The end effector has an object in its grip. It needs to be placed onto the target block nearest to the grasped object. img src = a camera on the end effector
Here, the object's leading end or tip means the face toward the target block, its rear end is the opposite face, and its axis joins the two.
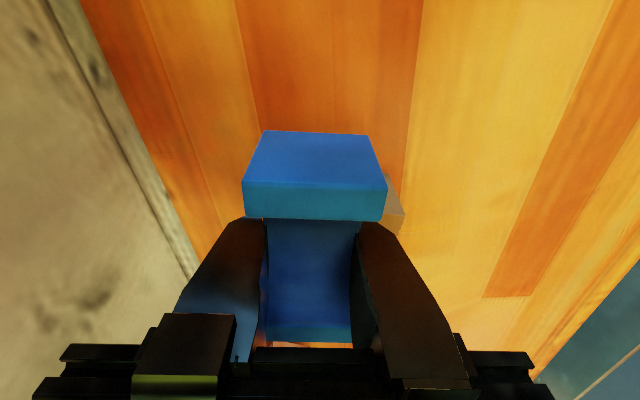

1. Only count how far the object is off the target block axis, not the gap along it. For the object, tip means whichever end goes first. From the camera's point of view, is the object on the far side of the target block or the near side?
The near side
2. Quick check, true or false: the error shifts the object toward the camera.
True
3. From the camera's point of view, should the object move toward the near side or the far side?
Toward the far side.
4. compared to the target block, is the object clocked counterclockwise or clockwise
counterclockwise
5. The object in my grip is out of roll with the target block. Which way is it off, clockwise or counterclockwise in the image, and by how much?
Counterclockwise, by 5°.
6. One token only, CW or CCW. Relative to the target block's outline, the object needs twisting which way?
CW
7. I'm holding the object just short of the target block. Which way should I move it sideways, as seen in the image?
Right.
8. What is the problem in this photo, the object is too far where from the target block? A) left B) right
A
